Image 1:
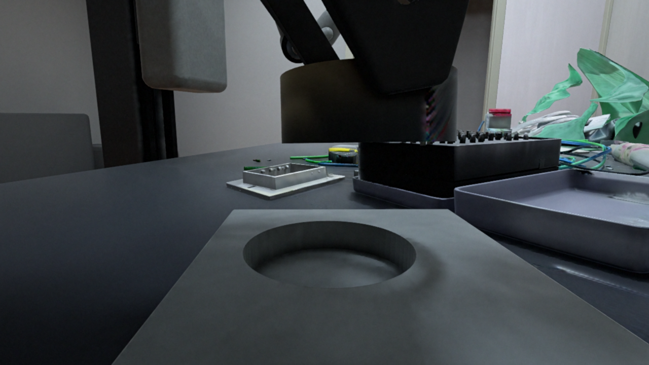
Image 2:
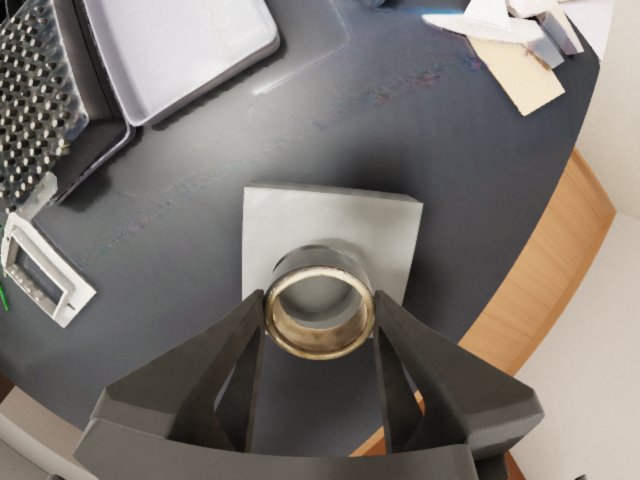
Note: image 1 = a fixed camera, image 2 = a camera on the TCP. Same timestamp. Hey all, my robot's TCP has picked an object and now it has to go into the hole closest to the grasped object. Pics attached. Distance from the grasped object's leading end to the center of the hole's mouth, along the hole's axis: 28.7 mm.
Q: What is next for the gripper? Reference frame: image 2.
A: Tilt the object's tail end 5° to the right, pivoting on its leading end. Shift the object 1.5 mm to the left and 9.5 mm further from the camera. Then push it straight in.
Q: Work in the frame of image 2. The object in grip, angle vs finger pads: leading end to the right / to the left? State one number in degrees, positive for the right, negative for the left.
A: 0
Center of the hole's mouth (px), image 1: [329, 246]
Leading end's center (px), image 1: [367, 142]
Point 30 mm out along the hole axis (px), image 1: [331, 137]
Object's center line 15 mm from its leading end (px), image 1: [367, 84]
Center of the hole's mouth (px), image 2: [314, 285]
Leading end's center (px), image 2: [319, 296]
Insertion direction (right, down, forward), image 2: [-0.08, -0.32, 0.94]
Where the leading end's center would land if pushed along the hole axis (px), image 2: [315, 269]
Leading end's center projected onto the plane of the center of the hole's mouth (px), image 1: [363, 245]
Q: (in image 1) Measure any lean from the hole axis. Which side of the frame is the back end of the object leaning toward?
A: Left
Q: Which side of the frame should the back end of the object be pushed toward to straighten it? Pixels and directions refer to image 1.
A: Right
